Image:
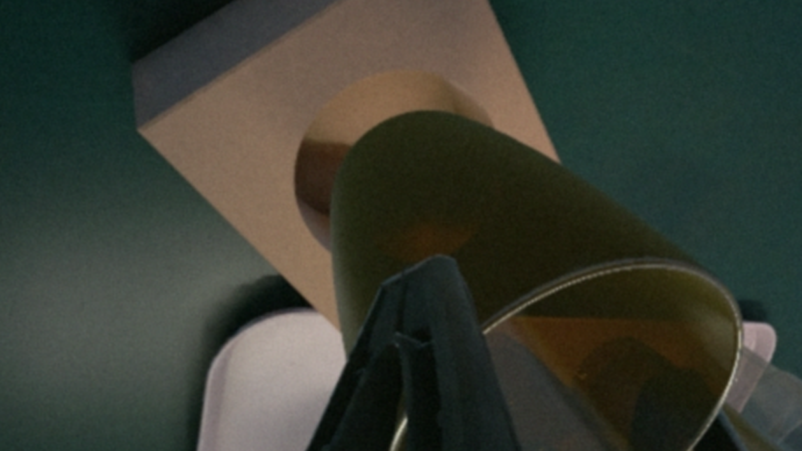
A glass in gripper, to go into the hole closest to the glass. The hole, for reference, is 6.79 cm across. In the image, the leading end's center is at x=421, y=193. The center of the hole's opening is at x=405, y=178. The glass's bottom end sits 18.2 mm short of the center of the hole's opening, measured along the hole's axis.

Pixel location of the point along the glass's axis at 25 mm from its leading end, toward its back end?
x=449, y=235
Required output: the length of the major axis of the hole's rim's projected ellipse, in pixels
213
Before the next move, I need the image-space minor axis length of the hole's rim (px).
193
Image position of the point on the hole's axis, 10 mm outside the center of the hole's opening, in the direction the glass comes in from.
x=416, y=190
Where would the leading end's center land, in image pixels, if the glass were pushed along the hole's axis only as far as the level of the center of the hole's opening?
x=401, y=170
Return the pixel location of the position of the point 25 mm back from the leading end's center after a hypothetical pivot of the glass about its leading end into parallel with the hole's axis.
x=453, y=230
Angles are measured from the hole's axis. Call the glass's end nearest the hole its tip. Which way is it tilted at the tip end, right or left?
right
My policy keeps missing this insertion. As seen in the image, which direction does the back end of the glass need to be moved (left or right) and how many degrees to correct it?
Right, 3 degrees
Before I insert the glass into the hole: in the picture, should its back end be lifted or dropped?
Lifted
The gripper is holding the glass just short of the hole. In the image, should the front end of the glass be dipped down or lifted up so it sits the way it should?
down
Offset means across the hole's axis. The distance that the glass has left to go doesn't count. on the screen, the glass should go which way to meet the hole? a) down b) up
a
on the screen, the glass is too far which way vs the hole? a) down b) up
b
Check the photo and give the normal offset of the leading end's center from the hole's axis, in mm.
3.2
